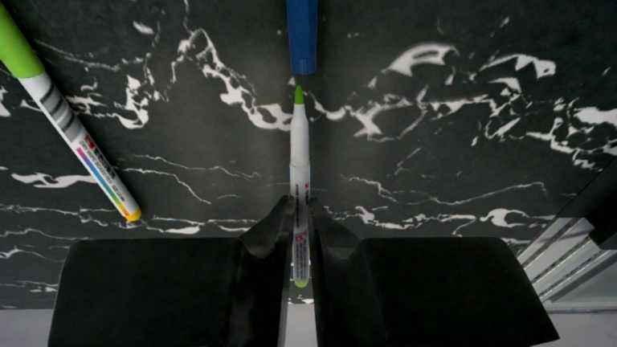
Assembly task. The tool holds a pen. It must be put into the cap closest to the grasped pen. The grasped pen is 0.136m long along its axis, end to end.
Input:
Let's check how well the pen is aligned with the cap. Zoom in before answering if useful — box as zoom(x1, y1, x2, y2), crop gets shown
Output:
zoom(260, 60, 360, 160)
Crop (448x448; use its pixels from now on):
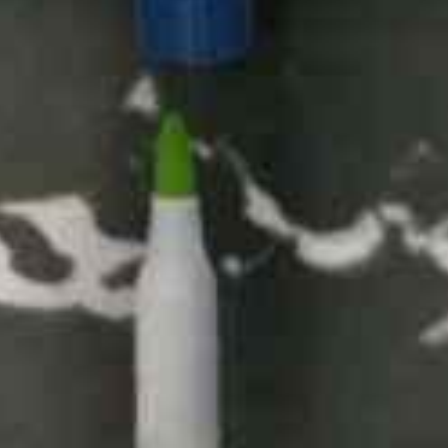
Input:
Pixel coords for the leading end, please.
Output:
(174, 111)
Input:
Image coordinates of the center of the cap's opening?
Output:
(194, 42)
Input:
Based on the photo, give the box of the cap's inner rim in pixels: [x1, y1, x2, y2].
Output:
[146, 24, 241, 61]
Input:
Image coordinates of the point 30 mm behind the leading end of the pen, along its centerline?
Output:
(177, 402)
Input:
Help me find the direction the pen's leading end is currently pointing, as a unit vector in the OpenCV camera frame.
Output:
[0.01, -0.82, -0.58]
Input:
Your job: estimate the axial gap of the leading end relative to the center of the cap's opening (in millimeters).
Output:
1 mm
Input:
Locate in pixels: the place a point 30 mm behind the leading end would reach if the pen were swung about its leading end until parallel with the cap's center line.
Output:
(183, 380)
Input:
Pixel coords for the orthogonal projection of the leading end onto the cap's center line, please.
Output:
(194, 50)
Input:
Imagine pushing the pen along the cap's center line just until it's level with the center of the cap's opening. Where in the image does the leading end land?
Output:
(173, 102)
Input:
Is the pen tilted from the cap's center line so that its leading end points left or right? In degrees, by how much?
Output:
Right, 1 degree
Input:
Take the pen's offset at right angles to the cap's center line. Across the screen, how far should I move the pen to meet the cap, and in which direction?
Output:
2 mm to the right
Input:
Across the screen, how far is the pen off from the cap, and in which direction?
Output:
2 mm to the left
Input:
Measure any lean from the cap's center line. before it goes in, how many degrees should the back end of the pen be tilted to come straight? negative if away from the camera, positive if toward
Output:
-8°
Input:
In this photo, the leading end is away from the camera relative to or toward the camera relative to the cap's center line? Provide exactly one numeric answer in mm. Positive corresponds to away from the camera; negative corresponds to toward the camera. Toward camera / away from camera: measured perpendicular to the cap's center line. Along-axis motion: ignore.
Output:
-14
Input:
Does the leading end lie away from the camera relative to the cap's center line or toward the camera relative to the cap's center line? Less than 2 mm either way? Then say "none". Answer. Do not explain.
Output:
Toward
